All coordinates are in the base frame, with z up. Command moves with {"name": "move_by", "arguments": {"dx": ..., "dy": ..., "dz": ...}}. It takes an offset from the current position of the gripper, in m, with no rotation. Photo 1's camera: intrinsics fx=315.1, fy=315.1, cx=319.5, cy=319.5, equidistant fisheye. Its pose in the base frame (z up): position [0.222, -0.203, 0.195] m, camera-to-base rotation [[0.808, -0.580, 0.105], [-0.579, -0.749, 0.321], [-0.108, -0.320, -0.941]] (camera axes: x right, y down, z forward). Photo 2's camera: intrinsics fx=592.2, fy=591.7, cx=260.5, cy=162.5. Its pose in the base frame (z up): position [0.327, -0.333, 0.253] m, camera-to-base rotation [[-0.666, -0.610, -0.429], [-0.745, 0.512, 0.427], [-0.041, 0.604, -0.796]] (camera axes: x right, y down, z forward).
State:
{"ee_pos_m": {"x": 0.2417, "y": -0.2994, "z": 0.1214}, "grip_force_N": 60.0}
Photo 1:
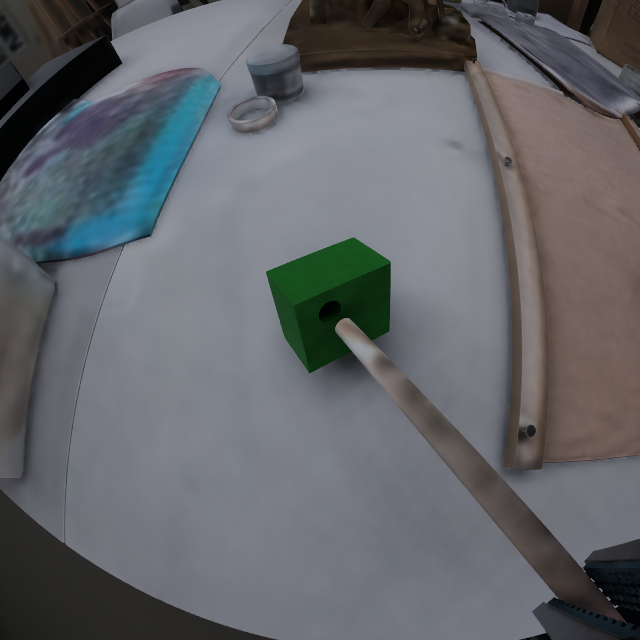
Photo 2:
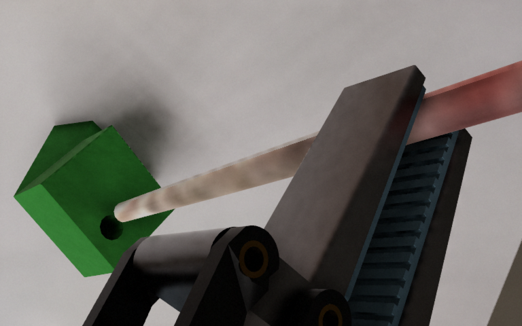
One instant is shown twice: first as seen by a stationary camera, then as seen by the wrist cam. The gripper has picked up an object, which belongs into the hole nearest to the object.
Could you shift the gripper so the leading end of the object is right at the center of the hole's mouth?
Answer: {"name": "move_by", "arguments": {"dx": -0.0012, "dy": 0.0078, "dz": 0.0032}}
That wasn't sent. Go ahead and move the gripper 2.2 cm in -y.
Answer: {"name": "move_by", "arguments": {"dx": 0.0000, "dy": -0.0220, "dz": 0.0000}}
